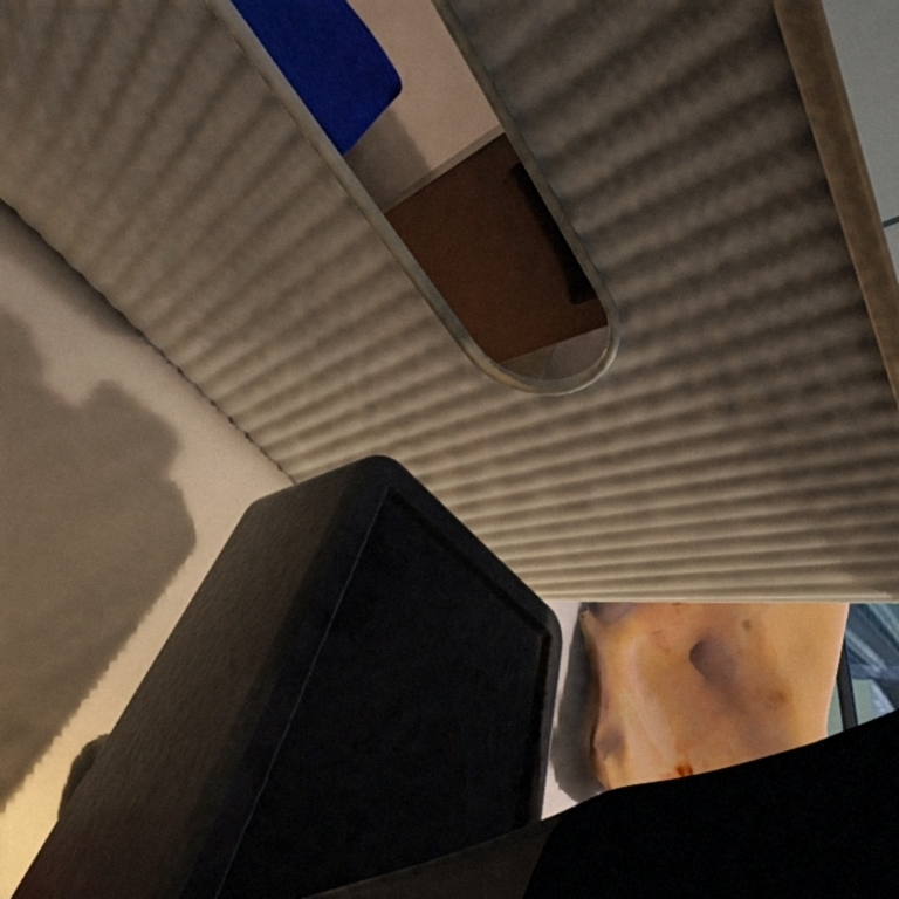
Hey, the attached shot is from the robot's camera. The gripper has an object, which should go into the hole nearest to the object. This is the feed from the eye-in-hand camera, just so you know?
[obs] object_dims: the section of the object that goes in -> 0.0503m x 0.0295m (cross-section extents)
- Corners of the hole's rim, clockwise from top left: [499, 174], [591, 117], [660, 272], [571, 307]
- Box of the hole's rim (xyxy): [499, 117, 660, 307]

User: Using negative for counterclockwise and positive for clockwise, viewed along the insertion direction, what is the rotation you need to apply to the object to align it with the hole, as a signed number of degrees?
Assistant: +2°

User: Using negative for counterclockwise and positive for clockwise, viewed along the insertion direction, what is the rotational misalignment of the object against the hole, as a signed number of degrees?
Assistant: -2°
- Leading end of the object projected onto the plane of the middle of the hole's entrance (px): [591, 206]
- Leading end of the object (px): [419, 554]
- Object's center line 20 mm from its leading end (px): [380, 672]
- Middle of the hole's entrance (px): [580, 223]
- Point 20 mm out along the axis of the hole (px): [567, 249]
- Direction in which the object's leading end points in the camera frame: [0.25, -0.73, 0.64]

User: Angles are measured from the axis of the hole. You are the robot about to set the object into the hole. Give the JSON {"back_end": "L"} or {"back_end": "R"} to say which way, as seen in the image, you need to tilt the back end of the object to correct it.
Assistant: {"back_end": "L"}
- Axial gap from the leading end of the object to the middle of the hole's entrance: 146.0 mm

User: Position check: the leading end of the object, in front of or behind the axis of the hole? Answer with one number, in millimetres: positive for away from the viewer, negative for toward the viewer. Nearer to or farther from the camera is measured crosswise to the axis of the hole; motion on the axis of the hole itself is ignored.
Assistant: -6.7

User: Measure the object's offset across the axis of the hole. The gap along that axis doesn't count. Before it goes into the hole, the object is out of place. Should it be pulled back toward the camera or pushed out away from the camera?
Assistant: Pushed out
